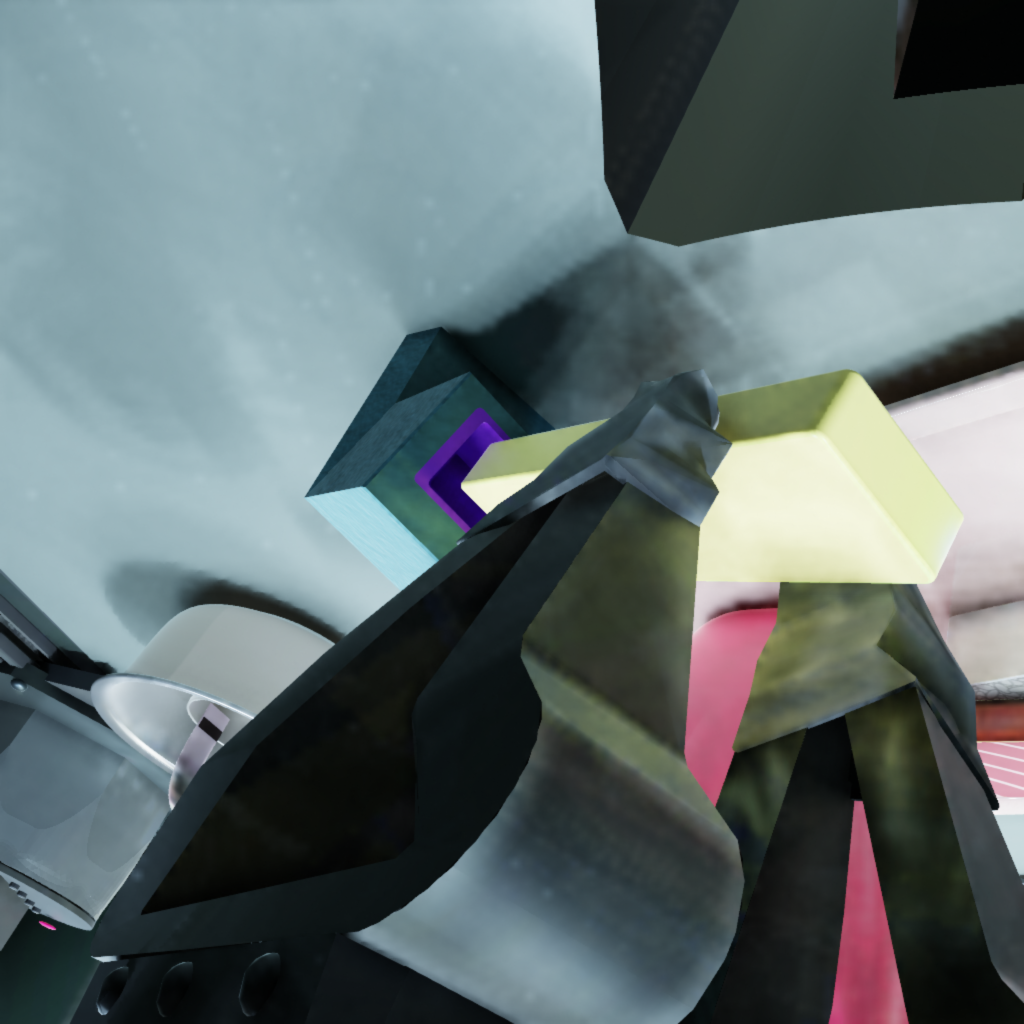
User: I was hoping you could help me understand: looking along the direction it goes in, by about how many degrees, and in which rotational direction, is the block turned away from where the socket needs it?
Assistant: 3.3° counterclockwise

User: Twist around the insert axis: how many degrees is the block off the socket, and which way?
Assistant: 3.3°, counterclockwise

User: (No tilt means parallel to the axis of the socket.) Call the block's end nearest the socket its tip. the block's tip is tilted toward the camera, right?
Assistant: yes

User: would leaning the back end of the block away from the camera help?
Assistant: no

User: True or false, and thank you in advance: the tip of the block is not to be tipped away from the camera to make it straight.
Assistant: False
